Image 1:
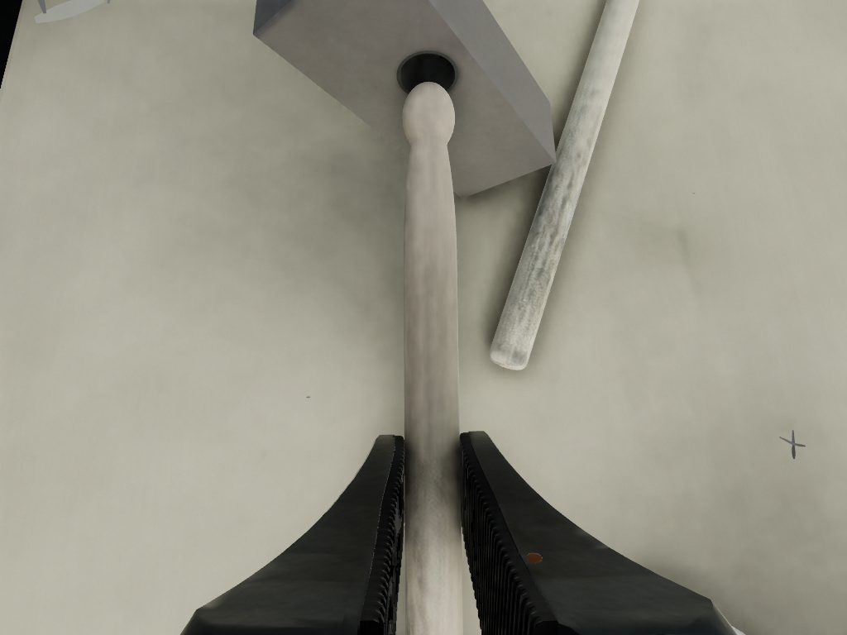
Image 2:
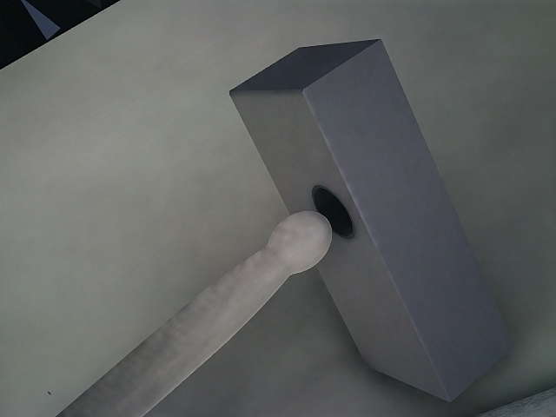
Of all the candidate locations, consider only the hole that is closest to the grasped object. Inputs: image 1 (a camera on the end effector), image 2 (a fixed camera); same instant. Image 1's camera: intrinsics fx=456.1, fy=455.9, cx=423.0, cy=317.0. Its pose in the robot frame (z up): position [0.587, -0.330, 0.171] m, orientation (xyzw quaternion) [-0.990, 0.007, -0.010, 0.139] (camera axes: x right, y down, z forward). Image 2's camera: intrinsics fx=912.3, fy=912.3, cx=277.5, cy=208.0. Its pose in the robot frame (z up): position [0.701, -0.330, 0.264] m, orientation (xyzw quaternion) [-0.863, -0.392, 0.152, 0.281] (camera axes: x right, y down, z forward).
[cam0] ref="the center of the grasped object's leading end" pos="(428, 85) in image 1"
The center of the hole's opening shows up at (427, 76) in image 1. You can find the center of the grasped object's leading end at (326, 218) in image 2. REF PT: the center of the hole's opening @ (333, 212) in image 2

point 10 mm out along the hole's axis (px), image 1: (428, 105)
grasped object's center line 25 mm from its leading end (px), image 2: (257, 279)
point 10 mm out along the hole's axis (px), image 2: (305, 232)
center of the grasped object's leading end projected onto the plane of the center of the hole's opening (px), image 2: (333, 213)
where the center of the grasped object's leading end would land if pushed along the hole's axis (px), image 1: (428, 77)

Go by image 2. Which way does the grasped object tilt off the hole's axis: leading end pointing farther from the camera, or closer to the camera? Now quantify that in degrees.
9° closer

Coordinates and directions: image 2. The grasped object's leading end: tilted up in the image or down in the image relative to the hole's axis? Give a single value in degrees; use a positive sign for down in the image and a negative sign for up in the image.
-5

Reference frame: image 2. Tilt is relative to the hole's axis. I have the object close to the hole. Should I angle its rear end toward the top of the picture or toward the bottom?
Top

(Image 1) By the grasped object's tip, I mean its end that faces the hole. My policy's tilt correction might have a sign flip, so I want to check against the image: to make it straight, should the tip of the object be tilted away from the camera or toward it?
The tip should be tilted away from the camera.

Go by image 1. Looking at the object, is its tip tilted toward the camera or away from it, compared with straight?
toward
